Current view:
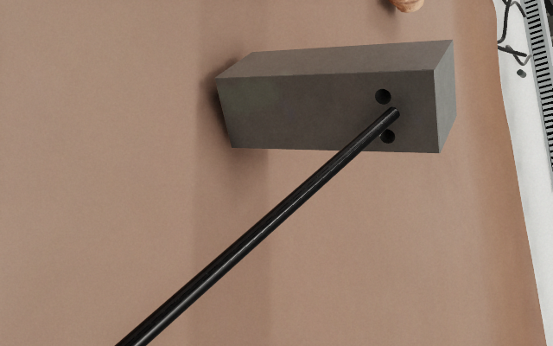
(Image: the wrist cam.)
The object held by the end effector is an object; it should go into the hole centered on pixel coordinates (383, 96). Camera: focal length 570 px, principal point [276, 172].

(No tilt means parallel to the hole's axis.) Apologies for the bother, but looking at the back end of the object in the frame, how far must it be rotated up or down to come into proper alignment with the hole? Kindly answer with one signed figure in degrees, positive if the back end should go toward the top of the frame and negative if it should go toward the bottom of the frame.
+7°

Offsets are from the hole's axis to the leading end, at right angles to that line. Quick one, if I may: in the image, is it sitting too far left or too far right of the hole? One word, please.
right

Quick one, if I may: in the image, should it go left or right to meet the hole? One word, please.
left

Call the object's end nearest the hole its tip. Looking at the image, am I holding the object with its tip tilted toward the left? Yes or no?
No

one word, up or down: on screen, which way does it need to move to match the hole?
up

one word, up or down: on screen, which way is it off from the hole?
down

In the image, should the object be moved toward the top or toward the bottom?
Top
